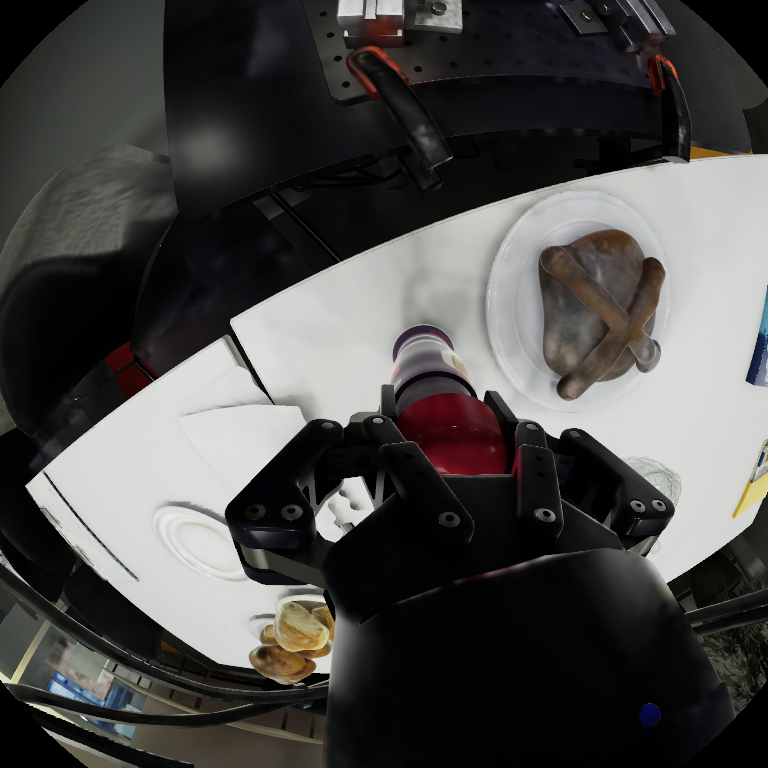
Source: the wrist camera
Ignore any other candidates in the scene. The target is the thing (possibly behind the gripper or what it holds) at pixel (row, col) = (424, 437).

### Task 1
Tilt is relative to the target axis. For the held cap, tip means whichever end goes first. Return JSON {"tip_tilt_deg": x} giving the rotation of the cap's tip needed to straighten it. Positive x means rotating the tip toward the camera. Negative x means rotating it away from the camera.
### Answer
{"tip_tilt_deg": -8.3}

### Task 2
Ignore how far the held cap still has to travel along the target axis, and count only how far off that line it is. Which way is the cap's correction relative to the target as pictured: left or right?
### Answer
Left

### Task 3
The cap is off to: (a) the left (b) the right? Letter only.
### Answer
b
